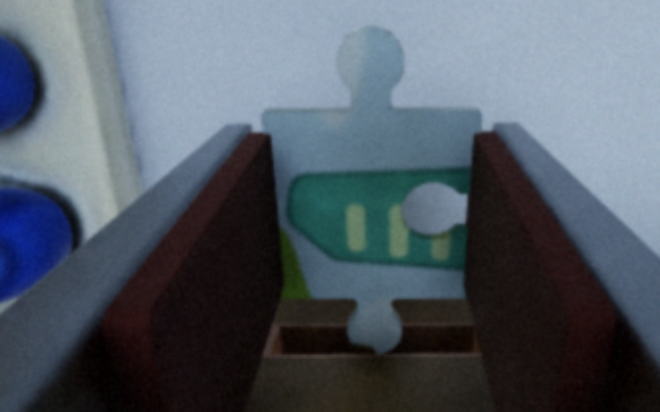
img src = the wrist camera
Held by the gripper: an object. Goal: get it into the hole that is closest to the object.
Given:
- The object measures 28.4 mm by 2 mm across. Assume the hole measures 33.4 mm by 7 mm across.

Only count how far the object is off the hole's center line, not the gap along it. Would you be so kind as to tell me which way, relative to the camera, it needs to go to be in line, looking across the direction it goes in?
Away from the camera
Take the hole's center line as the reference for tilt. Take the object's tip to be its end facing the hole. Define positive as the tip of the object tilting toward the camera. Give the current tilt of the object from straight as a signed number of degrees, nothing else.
2
